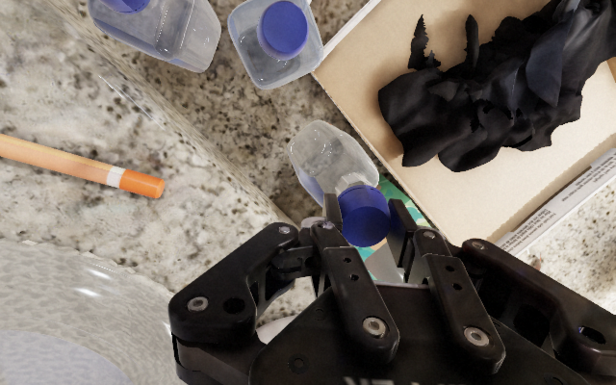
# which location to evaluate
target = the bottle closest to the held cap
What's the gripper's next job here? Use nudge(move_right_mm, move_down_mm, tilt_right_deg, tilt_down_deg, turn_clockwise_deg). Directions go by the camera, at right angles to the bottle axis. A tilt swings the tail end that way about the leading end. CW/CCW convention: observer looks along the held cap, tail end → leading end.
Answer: nudge(12.3, 6.4, 10, -5, 0)
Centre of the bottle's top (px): [357, 195]
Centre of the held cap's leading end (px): [359, 208]
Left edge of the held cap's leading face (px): [332, 208]
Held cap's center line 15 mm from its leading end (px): [363, 221]
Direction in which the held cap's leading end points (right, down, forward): [0.02, -0.41, 0.91]
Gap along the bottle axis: 38.8 mm
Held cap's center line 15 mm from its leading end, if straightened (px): [368, 218]
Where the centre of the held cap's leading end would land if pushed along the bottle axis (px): [341, 188]
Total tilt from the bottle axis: 12°
